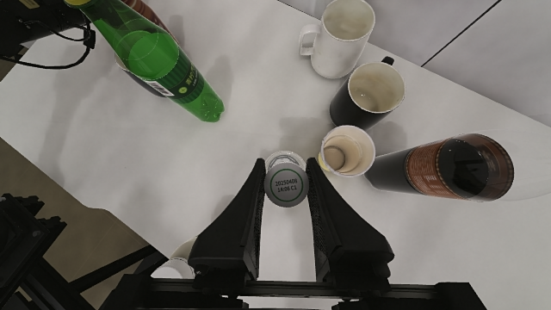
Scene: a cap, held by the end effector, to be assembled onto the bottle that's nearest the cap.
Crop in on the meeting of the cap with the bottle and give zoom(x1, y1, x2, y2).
zoom(220, 120, 320, 220)
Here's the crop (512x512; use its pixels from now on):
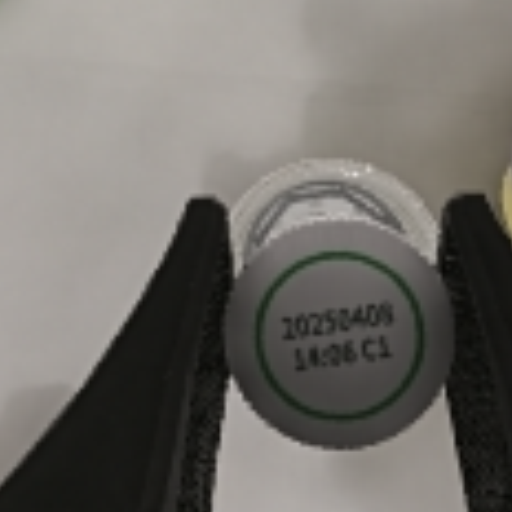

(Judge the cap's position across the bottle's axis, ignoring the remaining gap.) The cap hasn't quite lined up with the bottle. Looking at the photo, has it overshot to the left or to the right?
It has overshot to the right.

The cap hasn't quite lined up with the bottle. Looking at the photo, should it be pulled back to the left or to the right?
It should be pulled back to the left.

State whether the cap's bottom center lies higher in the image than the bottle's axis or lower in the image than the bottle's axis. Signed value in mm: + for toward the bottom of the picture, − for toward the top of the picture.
10

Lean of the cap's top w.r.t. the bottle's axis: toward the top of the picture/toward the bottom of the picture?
Down

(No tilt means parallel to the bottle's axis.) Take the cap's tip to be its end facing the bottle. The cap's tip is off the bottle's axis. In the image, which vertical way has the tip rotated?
Up

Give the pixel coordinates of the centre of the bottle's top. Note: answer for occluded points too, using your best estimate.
[325, 258]

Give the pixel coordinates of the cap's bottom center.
[336, 318]

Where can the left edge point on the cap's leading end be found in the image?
[230, 319]

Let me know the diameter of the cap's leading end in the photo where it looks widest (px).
213

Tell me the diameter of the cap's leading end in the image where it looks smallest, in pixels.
210

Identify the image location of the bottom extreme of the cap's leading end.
[336, 424]

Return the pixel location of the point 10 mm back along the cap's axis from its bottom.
[338, 330]

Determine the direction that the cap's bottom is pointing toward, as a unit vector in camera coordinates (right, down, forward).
[0.03, 0.00, 1.00]

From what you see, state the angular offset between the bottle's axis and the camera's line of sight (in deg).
4

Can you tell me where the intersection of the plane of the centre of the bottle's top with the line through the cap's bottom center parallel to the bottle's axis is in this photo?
[336, 317]

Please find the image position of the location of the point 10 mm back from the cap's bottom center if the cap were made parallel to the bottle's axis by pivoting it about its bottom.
[336, 319]
